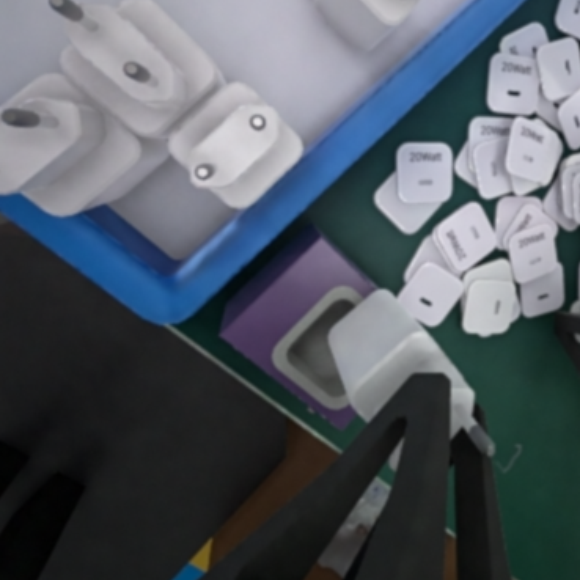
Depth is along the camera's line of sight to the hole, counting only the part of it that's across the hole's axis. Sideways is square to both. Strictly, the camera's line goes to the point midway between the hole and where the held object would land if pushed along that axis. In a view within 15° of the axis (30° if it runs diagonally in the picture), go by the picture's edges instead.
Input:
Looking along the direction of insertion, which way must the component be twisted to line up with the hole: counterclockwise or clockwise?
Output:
counterclockwise

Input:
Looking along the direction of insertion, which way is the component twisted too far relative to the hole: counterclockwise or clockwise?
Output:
clockwise

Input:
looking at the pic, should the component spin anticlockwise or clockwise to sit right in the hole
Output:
anticlockwise

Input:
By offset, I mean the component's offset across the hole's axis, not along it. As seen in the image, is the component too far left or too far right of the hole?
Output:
Too far right

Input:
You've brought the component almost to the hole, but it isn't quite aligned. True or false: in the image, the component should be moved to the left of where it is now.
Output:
True

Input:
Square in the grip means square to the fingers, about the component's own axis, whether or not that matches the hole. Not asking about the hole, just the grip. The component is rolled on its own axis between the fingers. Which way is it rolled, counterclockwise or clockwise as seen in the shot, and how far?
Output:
Clockwise, 7°
